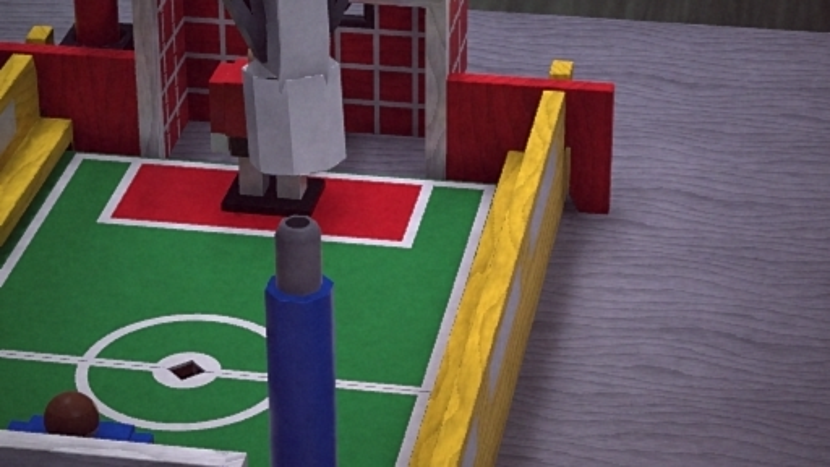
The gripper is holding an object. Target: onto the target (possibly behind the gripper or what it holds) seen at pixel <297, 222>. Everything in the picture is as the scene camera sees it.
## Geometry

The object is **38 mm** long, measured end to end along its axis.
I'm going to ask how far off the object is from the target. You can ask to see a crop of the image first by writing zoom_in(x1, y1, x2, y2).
zoom_in(120, 0, 480, 360)
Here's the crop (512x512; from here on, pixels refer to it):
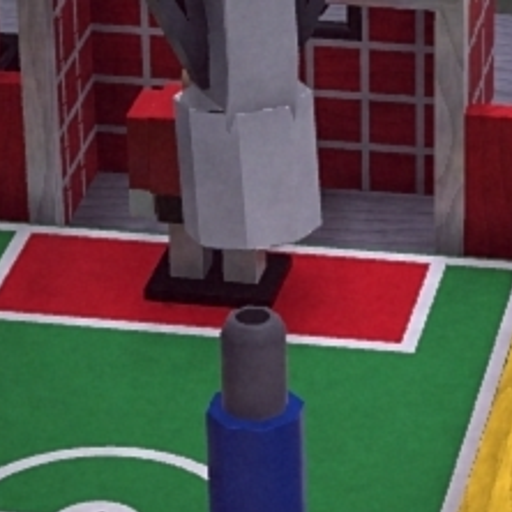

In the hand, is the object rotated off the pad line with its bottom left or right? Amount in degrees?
0 degrees

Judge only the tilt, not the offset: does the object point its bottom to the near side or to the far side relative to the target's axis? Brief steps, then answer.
Bottom at (253,229)
20 mm back along its center line: (241,76)
If it were straight, that would be at (249,84)
The difference has a component of 9.3 px to the far side
At about 3.35 px/mm, that's 9.3 / 3.35 = 2.8 mm
Its upper end leans asin(2.8 / 20) = 8° that way, so its bottom points to the near side
Answer: near side

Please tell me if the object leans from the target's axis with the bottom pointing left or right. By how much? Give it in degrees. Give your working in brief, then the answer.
Bottom at (253,229)
20 mm back along its center line: (241,76)
If it were straight, that would be at (249,84)
The difference has a component of 7.9 px left
At about 8.11 px/mm, that's 7.9 / 8.11 = 1.0 mm
Its upper end leans asin(1.0 / 20) = 3° that way, so its bottom points right
Answer: 3 degrees right
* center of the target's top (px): (252,316)
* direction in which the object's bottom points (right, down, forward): [0.06, 0.93, 0.35]

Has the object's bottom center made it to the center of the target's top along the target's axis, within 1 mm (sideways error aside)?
no
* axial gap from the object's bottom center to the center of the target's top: 12.8 mm
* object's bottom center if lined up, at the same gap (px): (250,227)
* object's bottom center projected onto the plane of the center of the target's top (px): (255,318)
